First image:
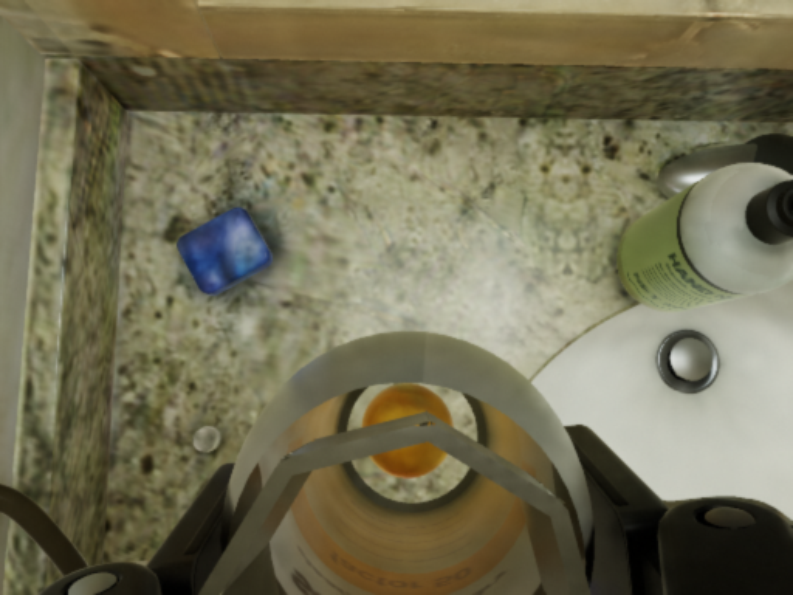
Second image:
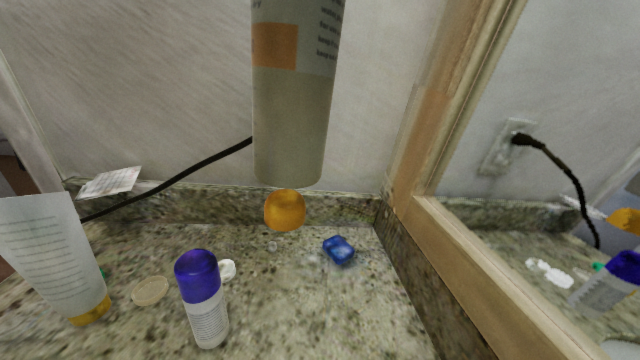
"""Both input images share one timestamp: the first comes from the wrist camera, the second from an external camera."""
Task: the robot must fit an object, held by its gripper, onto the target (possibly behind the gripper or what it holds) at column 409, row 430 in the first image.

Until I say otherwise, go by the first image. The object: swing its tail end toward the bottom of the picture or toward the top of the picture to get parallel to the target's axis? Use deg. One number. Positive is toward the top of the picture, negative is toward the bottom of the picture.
0

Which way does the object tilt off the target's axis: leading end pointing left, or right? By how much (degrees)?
right, 3 degrees

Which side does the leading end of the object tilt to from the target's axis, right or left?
right
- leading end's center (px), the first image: [412, 435]
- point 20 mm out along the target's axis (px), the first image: [412, 434]
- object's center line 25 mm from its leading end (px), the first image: [411, 442]
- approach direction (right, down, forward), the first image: [-0.03, 0.12, 0.99]
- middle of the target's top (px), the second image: [287, 194]
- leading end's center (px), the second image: [288, 174]
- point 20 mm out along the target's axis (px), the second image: [289, 173]
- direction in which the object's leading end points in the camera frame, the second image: [-0.12, 0.90, 0.42]
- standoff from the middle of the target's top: 18.7 mm
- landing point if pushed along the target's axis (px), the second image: [286, 194]
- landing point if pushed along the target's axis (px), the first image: [409, 432]
